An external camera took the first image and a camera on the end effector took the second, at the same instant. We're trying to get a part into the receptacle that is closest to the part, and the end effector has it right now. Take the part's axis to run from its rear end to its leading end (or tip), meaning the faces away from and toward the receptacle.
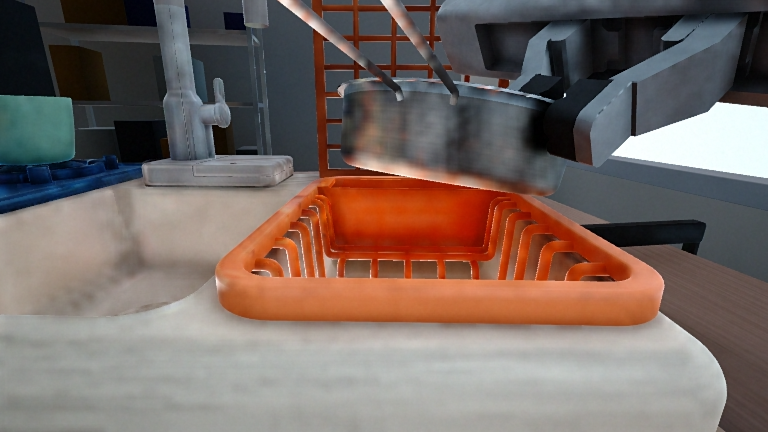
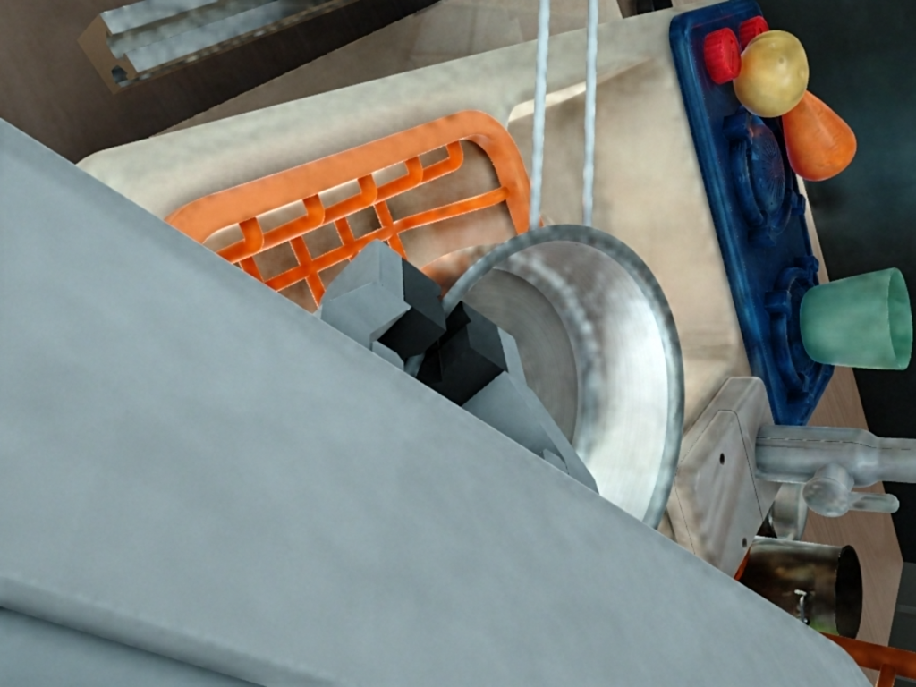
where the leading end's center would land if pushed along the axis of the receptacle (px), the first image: [441, 210]
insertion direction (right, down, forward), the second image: [-0.71, 0.06, 0.70]
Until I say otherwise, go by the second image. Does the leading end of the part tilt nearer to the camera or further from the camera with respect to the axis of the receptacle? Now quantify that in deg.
3° further
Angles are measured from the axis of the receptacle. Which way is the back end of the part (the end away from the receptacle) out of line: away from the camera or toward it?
Toward it
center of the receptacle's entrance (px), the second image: [470, 426]
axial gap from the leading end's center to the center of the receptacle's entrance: 14.0 mm
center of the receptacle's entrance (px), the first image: [416, 206]
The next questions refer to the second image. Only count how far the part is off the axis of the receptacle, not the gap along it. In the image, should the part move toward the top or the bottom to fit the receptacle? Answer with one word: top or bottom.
bottom
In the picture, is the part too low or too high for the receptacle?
It's too high in the picture.
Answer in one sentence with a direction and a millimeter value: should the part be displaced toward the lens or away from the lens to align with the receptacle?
It should be displaced 12.7 mm away from the lens.
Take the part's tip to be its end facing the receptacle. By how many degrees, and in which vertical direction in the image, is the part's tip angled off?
11° up
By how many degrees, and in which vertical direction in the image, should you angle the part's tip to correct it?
11° down
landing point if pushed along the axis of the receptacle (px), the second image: [438, 421]
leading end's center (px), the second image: [476, 422]
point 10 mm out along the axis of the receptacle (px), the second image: [497, 427]
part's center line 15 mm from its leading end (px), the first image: [449, 143]
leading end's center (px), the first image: [442, 179]
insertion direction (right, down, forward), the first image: [-0.01, 0.96, 0.28]
